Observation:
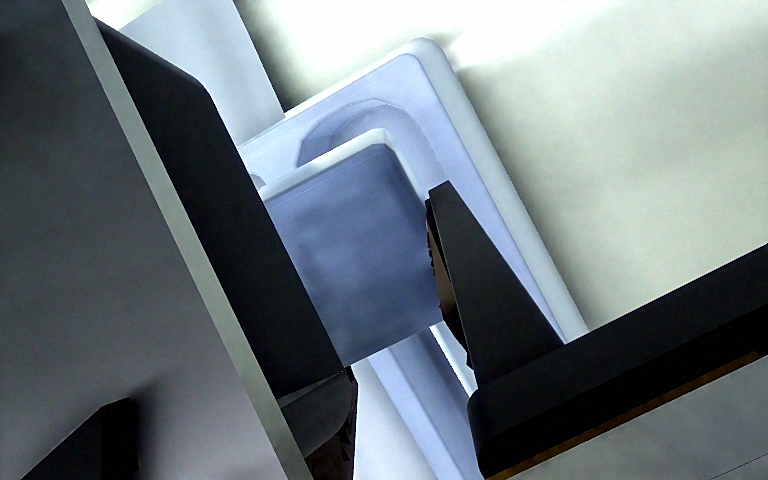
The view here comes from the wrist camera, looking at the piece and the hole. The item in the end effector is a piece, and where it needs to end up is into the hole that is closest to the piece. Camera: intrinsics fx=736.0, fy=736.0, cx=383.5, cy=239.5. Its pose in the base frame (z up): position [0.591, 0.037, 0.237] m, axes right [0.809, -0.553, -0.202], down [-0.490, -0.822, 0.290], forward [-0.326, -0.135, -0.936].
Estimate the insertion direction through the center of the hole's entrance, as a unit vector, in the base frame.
[0.00, 0.00, -1.00]

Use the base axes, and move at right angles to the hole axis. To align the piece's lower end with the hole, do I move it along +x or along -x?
-x

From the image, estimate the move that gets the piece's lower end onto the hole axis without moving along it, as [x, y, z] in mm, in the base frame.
[-14.2, 1.6, 0.0]
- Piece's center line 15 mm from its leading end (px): [357, 259]

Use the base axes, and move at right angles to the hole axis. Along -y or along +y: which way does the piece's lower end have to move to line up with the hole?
+y
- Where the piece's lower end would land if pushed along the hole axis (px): [418, 161]

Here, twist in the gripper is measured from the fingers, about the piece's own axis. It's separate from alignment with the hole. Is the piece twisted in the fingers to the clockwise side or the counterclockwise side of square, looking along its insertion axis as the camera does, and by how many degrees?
the clockwise side, 2 degrees

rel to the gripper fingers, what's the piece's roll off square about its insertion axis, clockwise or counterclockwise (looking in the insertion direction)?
clockwise

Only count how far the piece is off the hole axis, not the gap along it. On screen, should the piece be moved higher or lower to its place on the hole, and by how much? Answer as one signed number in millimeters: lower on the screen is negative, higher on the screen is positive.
-6.7 mm

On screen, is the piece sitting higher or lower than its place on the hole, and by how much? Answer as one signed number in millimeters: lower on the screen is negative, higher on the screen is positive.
+6.7 mm
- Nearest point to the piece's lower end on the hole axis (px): [294, 262]
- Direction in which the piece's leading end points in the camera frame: [-0.01, -0.30, 0.95]
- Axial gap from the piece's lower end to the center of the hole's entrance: 68.1 mm
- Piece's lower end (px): [359, 232]

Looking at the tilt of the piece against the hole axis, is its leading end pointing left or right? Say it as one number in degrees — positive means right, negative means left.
-12

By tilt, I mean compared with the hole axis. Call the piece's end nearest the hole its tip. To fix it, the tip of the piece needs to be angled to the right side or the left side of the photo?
It needs to be angled to the right side.
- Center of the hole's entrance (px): [372, 183]
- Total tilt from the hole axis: 12°
